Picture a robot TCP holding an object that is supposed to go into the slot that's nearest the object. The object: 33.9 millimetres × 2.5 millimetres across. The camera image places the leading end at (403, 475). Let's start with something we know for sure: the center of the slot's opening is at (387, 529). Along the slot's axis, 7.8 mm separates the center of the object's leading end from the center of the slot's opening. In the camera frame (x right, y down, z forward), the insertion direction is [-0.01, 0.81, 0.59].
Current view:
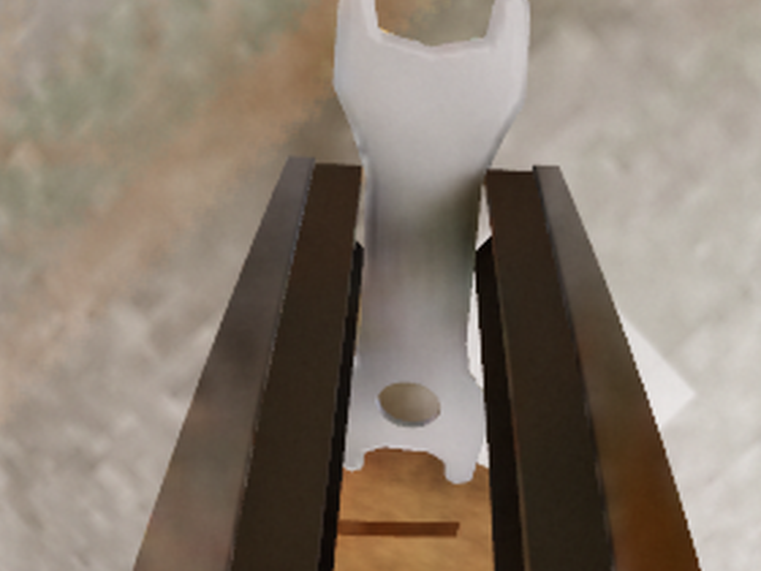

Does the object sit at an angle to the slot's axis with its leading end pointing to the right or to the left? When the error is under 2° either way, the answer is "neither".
neither
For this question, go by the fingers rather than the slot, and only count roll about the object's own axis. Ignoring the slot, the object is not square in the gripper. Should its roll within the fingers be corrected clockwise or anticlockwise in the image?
Anticlockwise
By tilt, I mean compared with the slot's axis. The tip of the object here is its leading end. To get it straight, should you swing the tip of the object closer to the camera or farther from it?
farther
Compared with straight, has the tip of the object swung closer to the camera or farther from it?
closer
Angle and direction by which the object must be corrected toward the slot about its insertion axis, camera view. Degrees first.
7° counterclockwise
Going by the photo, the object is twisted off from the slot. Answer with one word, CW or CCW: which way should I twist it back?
CCW
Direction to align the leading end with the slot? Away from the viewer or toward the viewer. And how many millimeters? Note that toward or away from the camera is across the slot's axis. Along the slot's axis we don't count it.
toward, 10 mm
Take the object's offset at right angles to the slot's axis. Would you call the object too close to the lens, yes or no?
No
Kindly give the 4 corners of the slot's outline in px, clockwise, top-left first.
(311, 518), (461, 521), (462, 537), (310, 533)
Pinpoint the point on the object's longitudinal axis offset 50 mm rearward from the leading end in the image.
(416, 301)
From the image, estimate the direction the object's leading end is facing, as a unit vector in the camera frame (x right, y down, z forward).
[-0.03, 0.89, 0.46]
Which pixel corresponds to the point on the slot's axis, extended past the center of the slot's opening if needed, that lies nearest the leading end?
(388, 514)
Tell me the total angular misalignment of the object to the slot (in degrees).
8°
